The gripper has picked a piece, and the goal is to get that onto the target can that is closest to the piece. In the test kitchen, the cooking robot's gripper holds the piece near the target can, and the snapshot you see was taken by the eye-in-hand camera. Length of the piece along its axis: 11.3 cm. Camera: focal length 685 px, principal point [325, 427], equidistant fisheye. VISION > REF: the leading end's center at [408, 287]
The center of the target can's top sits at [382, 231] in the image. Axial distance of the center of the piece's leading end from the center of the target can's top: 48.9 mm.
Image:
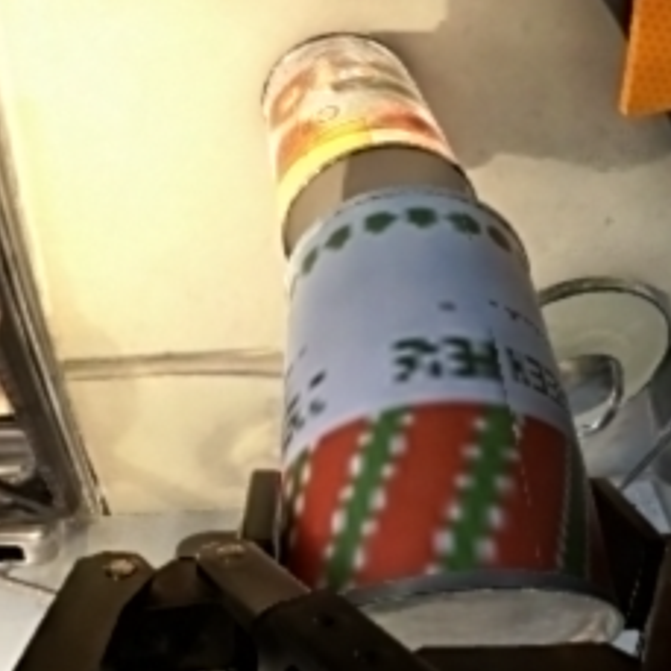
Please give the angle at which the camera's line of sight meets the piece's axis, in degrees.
42

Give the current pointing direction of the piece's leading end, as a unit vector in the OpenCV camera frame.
[0.00, -0.80, 0.60]

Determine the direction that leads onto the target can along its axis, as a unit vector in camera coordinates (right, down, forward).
[-0.14, -0.80, 0.58]

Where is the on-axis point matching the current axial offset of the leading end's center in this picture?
[412, 323]

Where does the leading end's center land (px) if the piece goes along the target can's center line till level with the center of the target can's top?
[377, 196]

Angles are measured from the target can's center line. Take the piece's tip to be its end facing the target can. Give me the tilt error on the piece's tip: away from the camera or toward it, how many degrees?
Away from the camera, 3°

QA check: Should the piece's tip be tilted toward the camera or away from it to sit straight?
The tip should be tilted 3° toward the camera.

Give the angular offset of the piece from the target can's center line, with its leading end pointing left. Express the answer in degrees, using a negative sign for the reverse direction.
-7

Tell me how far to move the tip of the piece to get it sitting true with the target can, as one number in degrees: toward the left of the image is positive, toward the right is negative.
7°

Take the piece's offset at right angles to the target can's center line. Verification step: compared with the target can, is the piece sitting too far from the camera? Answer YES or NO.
NO

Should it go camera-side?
No.
